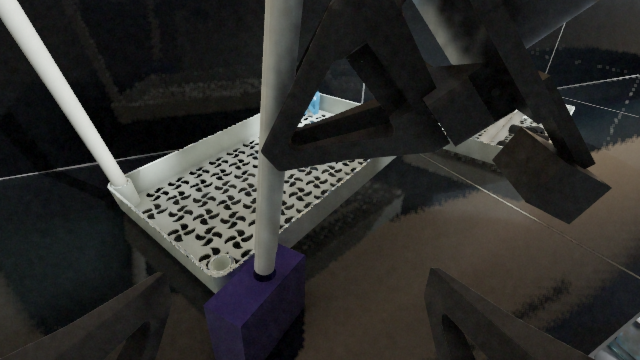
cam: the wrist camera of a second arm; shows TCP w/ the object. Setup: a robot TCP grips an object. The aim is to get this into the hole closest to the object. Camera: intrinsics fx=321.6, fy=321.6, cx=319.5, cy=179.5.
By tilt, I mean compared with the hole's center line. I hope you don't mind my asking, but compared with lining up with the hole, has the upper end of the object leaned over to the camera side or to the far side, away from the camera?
Camera side
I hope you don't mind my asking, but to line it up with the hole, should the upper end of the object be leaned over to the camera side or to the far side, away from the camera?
Far side
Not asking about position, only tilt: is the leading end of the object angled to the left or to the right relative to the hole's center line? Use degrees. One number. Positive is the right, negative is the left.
-6
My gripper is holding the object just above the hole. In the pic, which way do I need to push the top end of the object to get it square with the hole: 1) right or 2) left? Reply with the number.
2
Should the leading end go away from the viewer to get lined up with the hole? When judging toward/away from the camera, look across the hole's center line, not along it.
Yes
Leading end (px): (264, 268)
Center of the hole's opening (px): (264, 273)
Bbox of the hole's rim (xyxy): [252, 264, 276, 282]
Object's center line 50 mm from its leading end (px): (268, 205)
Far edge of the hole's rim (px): (264, 264)
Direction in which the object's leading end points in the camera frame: [-0.14, 0.85, 0.50]
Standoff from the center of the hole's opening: 8.1 mm
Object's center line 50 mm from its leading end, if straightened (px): (259, 204)
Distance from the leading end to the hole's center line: 3.8 mm
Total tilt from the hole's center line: 6°
